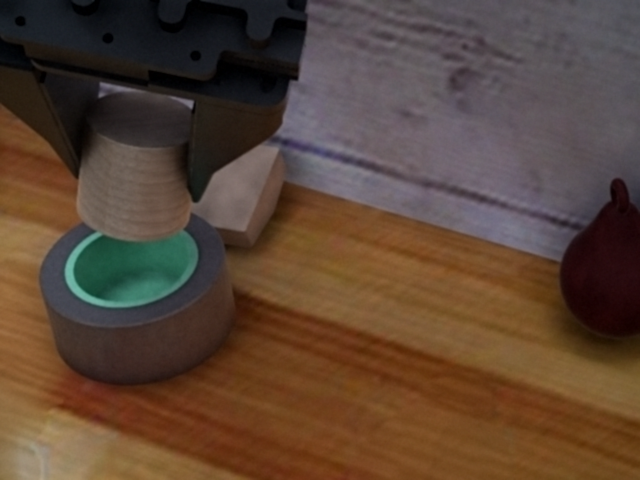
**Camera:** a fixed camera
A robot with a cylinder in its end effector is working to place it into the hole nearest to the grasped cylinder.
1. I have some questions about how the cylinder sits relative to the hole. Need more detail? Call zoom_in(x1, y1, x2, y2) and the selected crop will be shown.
zoom_in(0, 50, 330, 380)
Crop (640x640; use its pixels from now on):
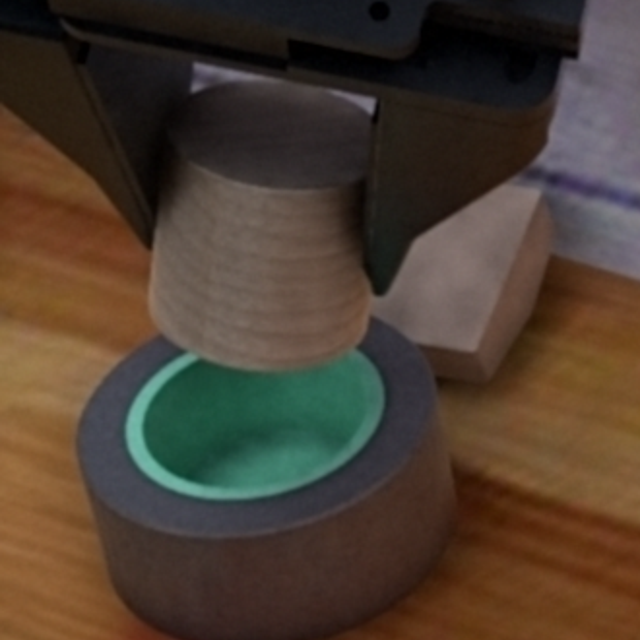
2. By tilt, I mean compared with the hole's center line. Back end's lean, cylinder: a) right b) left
a
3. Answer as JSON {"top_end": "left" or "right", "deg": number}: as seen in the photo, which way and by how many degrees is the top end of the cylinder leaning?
{"top_end": "right", "deg": 16}
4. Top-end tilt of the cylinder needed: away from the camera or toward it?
The top end needs tilting 4° toward the camera.
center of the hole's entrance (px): (255, 412)
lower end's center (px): (258, 313)
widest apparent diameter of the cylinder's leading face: 219 px
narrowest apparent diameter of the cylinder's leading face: 115 px
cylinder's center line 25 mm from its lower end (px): (275, 158)
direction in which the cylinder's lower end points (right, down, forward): [-0.15, 0.84, 0.53]
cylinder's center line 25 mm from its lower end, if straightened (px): (226, 170)
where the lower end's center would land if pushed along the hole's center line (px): (279, 410)
